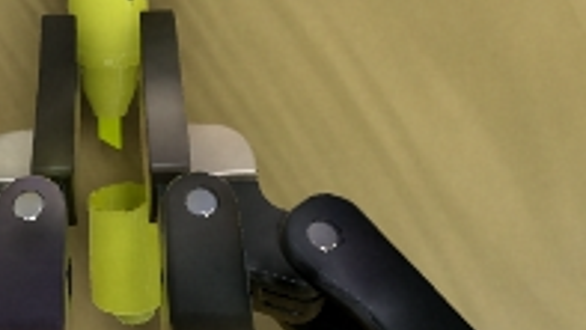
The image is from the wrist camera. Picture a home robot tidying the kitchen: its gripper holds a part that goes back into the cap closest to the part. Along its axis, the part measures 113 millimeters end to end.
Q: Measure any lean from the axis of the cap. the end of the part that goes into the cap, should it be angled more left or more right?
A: right
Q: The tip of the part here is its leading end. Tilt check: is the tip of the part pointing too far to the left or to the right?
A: left
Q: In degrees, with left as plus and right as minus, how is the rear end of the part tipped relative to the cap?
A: -6°
